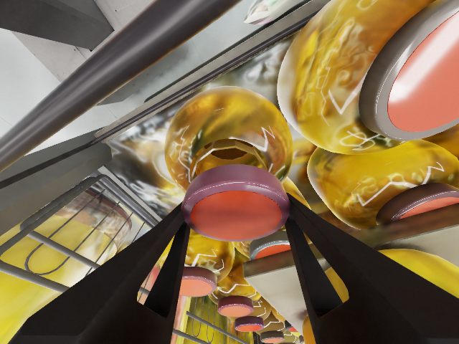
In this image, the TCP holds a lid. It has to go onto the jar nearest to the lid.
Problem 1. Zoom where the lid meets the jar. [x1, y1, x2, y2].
[140, 100, 310, 270]
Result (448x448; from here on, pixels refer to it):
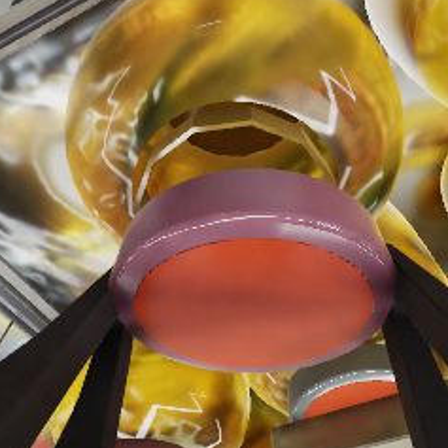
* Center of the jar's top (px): [237, 215]
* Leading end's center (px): [251, 267]
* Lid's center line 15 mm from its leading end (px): [253, 316]
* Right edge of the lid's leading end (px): [381, 264]
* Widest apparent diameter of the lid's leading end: 261 px
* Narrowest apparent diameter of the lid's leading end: 162 px
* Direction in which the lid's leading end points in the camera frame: [0.00, -0.66, 0.75]
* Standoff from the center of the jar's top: 15.2 mm
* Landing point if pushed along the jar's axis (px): [249, 234]
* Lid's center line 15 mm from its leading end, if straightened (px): [254, 310]
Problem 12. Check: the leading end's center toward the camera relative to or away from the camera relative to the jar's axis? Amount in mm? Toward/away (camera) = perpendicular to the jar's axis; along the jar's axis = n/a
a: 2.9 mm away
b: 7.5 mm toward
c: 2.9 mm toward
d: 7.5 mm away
d
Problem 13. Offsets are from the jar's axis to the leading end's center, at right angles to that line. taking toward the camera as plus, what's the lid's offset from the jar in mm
-7.5 mm
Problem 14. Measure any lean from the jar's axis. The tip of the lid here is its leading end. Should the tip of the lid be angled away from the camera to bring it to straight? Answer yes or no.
yes
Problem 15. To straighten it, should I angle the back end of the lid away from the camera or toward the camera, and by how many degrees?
Toward the camera, 10 degrees
